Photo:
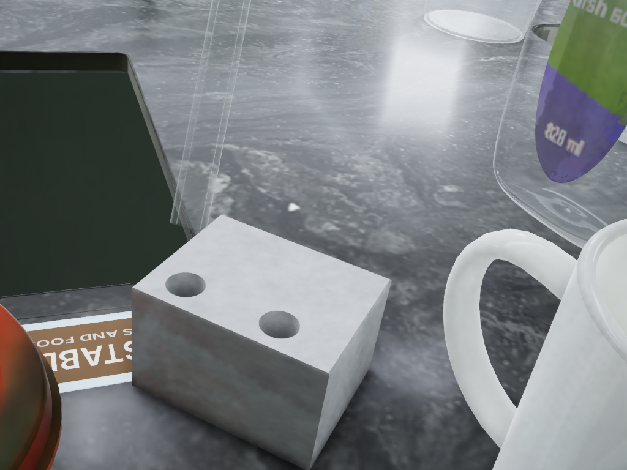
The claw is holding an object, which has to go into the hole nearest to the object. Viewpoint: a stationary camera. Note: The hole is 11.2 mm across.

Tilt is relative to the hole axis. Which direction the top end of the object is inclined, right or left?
It is inclined to the right.
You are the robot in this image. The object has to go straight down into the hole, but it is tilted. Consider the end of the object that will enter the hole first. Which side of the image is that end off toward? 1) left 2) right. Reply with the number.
1
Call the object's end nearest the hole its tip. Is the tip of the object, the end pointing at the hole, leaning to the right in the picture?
No
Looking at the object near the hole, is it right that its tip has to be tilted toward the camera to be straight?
No
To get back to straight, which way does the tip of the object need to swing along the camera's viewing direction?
Away from the camera
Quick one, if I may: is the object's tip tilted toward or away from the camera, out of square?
Toward
